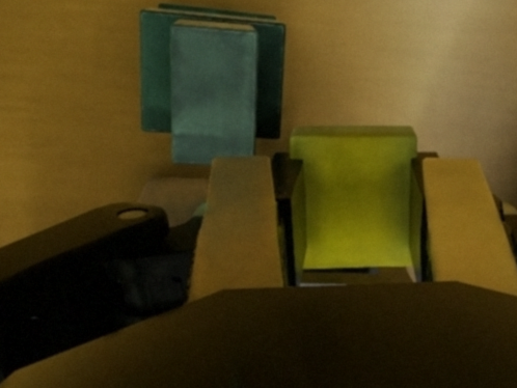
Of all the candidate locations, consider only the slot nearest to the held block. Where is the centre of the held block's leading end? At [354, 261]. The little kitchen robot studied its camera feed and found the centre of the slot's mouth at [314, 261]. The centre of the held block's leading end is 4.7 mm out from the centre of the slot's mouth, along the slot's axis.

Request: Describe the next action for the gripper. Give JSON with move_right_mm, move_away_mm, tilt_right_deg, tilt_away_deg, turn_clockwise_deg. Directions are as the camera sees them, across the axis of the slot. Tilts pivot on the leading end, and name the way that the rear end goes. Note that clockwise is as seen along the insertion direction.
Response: {"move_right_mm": -10.2, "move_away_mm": 10.1, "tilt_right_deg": 5, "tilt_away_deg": 0, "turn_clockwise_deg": -8}
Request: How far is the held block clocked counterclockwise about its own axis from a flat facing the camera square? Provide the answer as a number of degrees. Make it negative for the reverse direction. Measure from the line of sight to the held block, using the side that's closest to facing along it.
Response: 0
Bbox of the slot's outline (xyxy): [251, 248, 380, 273]
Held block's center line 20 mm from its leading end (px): [353, 183]
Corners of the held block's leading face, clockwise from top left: [299, 253], [409, 251], [413, 269], [295, 271]
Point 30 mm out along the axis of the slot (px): [321, 148]
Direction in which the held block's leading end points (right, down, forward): [0.00, 0.93, 0.36]
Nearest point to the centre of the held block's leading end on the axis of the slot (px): [315, 244]
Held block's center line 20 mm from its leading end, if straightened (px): [361, 183]
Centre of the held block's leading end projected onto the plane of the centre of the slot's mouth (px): [353, 278]
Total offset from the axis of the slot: 14.4 mm
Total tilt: 5°
